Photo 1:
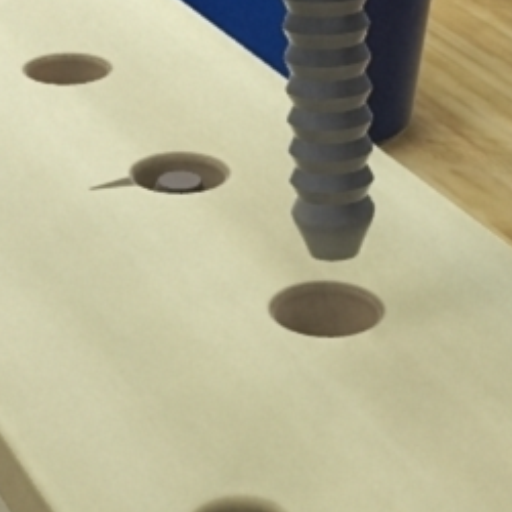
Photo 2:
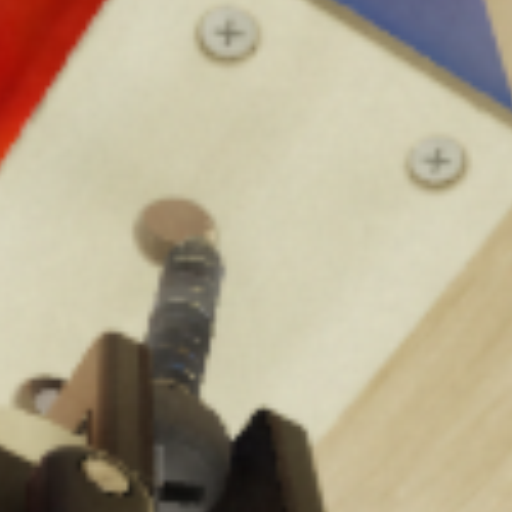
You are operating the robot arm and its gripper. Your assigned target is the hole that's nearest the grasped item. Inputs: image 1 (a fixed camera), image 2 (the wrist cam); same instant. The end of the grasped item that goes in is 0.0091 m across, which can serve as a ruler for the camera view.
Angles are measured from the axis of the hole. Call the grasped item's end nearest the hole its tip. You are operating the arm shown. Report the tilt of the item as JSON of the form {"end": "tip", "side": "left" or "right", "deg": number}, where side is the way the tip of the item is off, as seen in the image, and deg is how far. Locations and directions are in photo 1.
{"end": "tip", "side": "right", "deg": 4.0}
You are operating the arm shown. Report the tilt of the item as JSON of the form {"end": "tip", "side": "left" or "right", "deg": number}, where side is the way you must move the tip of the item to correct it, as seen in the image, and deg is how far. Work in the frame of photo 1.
{"end": "tip", "side": "left", "deg": 4.0}
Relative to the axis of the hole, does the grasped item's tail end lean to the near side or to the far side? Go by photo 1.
Far side
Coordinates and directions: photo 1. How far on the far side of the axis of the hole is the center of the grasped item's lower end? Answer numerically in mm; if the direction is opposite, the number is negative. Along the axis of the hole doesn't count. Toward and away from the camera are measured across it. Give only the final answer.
-5.2
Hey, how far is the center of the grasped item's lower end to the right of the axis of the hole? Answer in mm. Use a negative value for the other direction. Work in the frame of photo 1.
+0.7
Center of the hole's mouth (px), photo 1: (326, 307)
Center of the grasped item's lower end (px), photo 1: (334, 251)
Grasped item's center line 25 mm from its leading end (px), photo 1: (326, 28)
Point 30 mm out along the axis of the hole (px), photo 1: (335, 60)
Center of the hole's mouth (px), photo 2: (175, 235)
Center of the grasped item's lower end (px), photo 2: (198, 250)
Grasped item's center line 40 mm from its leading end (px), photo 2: (156, 431)
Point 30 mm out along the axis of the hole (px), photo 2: (156, 339)
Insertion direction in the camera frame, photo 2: [0.04, -0.34, 0.94]
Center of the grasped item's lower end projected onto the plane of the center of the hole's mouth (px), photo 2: (202, 219)
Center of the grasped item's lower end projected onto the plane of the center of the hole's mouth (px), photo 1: (331, 330)
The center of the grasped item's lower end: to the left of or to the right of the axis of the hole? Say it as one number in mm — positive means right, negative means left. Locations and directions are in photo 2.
+3.7
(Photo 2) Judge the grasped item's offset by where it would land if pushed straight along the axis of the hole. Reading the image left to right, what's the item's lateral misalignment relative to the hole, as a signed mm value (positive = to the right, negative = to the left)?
+3.7 mm
